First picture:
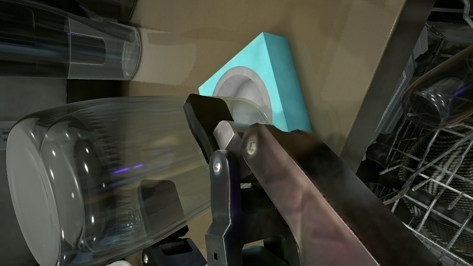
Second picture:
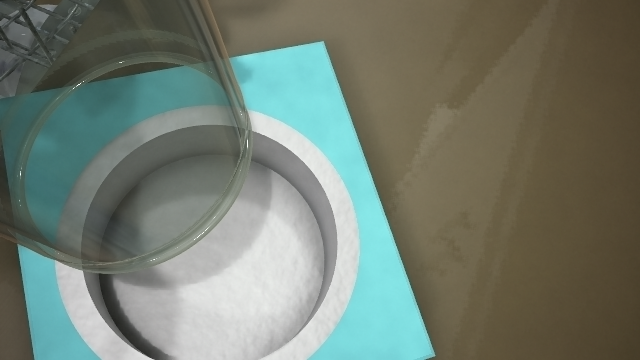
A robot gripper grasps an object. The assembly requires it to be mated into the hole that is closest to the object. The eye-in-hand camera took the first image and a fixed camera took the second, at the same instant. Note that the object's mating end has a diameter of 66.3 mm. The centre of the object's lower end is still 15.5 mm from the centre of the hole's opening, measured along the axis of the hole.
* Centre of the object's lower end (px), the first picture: (238, 140)
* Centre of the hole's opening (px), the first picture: (236, 117)
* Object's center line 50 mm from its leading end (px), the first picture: (189, 153)
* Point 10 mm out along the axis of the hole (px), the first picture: (226, 117)
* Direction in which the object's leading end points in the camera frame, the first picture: [0.58, -0.14, 0.80]
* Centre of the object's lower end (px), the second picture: (134, 156)
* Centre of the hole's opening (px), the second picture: (214, 238)
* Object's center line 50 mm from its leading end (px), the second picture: (21, 32)
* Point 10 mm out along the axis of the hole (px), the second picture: (213, 228)
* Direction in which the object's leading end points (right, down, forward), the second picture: [0.12, 0.42, 0.90]
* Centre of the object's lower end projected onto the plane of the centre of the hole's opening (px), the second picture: (142, 176)
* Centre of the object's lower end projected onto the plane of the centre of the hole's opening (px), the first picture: (253, 138)
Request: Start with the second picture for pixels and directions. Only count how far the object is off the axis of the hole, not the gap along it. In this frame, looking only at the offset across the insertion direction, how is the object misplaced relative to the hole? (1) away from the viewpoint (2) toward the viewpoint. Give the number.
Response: 1
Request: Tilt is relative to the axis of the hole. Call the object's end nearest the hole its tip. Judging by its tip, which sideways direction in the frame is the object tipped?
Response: Right
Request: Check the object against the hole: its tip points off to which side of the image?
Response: Right
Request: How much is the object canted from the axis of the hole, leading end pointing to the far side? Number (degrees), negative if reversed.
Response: -9
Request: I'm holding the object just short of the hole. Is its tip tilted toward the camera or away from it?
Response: Toward the camera.
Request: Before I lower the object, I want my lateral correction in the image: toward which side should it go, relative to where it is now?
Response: The right.
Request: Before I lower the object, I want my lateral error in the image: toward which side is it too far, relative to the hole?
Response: The left.
